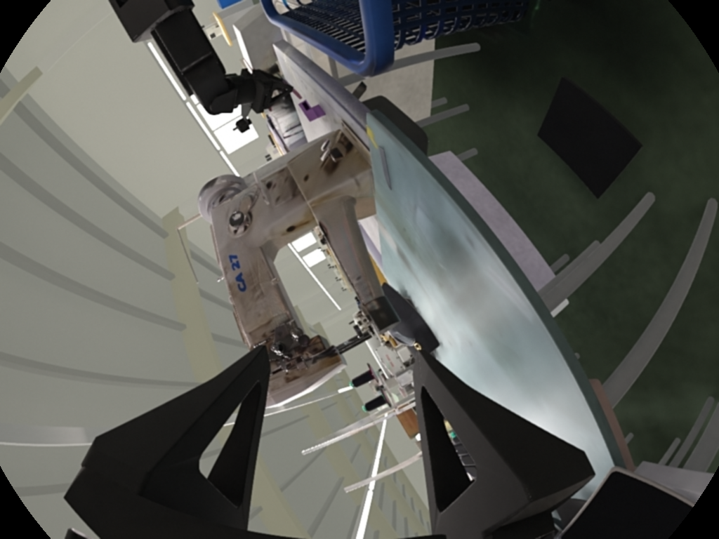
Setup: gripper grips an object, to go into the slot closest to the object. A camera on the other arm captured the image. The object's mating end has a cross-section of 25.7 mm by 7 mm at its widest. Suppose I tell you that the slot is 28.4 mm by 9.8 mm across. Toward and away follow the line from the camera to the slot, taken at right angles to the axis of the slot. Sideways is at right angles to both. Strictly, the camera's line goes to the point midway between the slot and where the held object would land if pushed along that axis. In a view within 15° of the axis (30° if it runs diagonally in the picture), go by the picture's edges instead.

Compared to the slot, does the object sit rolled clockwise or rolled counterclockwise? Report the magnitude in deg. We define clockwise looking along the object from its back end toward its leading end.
Can't tell exactly from this view: somewhere between 25° clockwise and 9° counterclockwise. I'd look again from closer, or from another side.
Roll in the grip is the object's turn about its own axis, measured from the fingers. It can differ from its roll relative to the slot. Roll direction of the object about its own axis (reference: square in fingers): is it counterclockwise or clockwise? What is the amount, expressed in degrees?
Unclear from this view: somewhere between 38° clockwise and 4° clockwise. A closer look or another angle would help.
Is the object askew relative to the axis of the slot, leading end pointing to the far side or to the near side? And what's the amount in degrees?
2° to the far side
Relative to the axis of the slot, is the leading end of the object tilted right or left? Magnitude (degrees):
7° right
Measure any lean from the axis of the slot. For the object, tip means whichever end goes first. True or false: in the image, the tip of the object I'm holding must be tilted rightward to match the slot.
False
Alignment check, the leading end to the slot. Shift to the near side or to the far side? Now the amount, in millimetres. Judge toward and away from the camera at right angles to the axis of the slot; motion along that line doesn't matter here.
Hard to tell from this view: probably between 15.0 mm to the near side and 1.0 mm to the far side. A closer look or another angle would help.
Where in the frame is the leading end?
(300, 97)
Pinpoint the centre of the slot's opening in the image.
(306, 105)
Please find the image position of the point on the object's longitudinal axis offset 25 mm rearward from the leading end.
(295, 92)
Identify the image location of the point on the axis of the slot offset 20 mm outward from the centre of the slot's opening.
(302, 101)
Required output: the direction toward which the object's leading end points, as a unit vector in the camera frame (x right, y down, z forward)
[0.30, 0.00, 0.95]
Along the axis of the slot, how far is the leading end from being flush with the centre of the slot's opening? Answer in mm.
Hard to tell from this far: roughly 16 to 90 mm. A closer look would help.
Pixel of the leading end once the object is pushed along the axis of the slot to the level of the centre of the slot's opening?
(305, 105)
